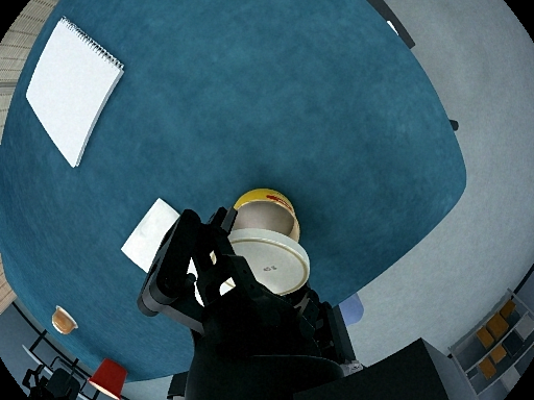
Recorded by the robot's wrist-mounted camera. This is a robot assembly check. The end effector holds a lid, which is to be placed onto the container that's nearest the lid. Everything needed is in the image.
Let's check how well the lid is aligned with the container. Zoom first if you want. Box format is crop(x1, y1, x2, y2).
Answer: crop(160, 170, 340, 350)
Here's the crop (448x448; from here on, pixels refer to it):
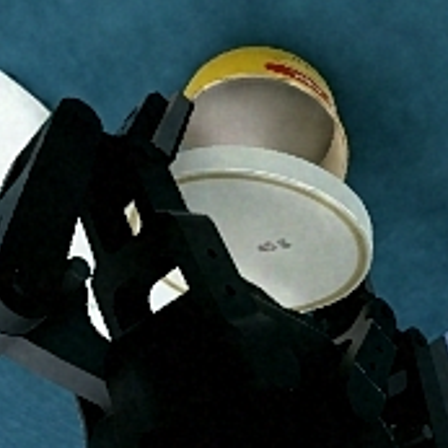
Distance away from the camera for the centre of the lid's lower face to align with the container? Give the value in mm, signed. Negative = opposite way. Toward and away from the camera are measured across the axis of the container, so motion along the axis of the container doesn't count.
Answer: -1
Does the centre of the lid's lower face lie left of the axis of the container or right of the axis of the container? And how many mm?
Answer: 0 mm
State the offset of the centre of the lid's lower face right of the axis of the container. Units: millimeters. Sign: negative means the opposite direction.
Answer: 0
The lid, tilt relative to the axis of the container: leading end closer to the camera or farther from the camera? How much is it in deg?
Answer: Closer, 17 deg
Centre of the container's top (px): (254, 161)
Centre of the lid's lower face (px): (249, 232)
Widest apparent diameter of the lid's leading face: 242 px
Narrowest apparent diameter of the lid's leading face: 145 px
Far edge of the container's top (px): (249, 237)
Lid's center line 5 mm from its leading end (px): (246, 245)
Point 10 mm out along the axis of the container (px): (253, 174)
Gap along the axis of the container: 45 mm
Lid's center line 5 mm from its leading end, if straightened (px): (248, 242)
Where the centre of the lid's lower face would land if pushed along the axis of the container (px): (254, 164)
